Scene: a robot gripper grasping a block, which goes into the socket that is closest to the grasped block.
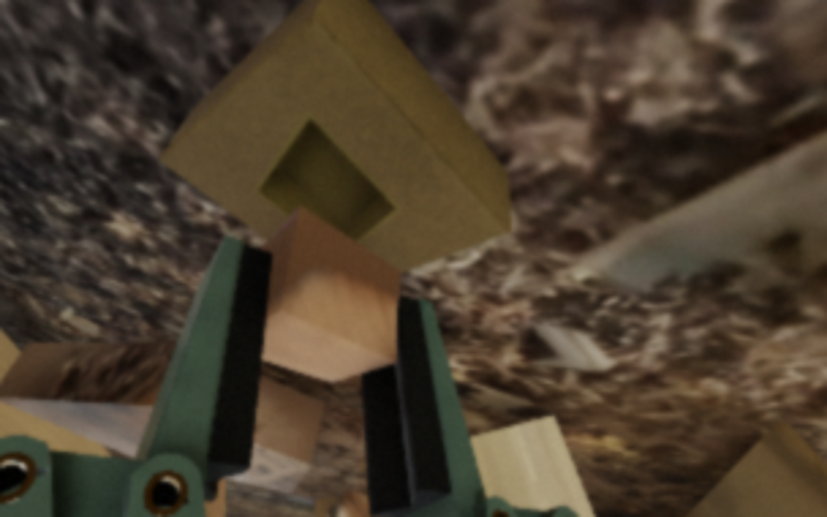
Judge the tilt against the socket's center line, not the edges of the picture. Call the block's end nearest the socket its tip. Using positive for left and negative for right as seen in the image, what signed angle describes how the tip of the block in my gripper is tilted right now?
7.2°
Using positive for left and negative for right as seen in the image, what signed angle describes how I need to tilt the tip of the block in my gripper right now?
-7.2°
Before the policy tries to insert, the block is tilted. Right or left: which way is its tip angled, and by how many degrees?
Left, 7.2 degrees
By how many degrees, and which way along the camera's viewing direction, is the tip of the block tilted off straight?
8.1° toward the camera
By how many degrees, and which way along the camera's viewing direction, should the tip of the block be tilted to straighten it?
8.1° away from the camera
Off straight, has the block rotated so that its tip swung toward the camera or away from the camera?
Toward the camera
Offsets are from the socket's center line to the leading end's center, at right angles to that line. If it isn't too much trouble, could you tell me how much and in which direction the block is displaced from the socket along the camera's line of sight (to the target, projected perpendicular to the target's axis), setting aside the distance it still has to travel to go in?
4 mm toward the camera
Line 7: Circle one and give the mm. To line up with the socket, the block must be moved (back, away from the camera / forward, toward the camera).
Back, away from the camera, 4 mm
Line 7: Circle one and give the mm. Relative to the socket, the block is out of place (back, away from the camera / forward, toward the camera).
Forward, toward the camera, 4 mm
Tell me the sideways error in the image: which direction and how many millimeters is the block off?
Right, 5 mm
